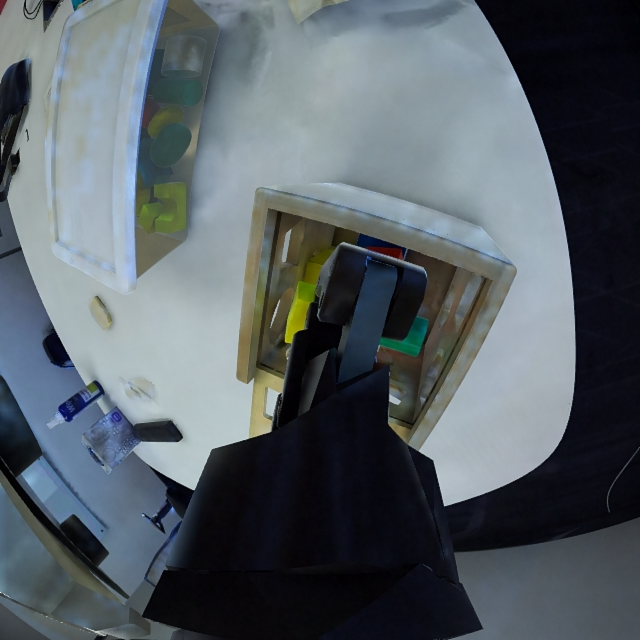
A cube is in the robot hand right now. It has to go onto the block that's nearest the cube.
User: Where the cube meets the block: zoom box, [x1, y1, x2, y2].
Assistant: [240, 210, 400, 370]
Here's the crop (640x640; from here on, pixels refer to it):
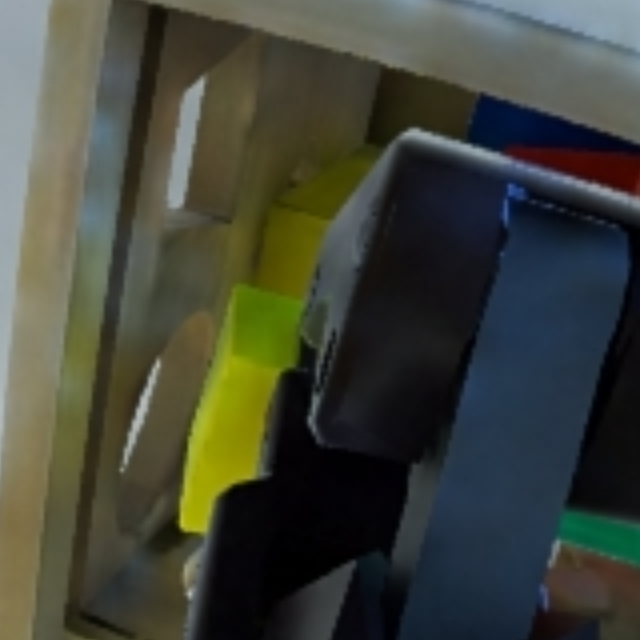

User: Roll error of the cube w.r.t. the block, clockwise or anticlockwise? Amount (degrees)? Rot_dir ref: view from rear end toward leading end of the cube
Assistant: 6° clockwise

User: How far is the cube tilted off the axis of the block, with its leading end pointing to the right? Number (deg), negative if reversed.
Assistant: -23

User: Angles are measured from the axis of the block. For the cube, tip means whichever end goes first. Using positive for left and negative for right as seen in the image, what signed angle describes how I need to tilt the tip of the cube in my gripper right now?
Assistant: -23°

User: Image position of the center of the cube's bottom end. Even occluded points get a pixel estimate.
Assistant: (297, 385)

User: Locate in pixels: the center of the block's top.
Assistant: (322, 287)

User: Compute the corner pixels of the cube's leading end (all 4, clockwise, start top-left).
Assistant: (235, 281), (410, 330), (353, 482), (188, 440)

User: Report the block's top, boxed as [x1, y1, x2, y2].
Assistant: [244, 200, 405, 373]

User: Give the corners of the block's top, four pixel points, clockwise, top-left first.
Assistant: (269, 200), (405, 244), (374, 373), (244, 328)

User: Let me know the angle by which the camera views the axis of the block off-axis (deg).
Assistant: 28

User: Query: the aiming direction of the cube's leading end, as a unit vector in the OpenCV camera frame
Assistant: [-0.04, -0.46, 0.89]

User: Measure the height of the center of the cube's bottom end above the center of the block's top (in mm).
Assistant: 47

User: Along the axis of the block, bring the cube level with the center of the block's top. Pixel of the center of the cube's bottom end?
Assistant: (384, 298)

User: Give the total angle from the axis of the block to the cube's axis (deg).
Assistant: 23
